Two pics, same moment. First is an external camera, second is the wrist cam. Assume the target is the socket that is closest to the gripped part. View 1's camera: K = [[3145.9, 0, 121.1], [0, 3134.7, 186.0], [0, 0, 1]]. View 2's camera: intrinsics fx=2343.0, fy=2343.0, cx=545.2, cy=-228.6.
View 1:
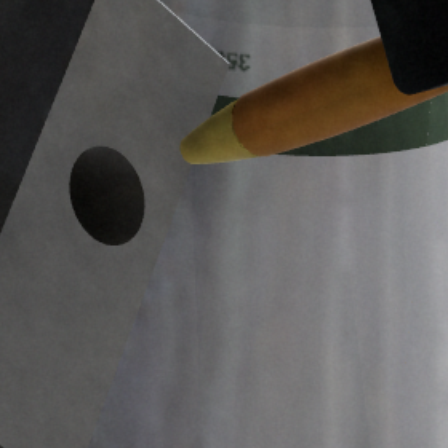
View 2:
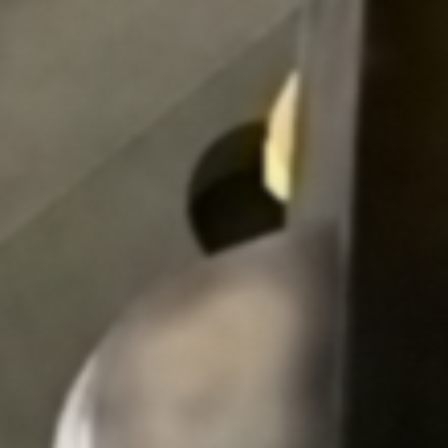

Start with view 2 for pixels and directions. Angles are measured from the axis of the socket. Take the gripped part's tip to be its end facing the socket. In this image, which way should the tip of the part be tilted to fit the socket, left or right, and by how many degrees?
Right, 6 degrees
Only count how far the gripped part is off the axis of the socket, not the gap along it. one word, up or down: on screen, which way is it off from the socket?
down
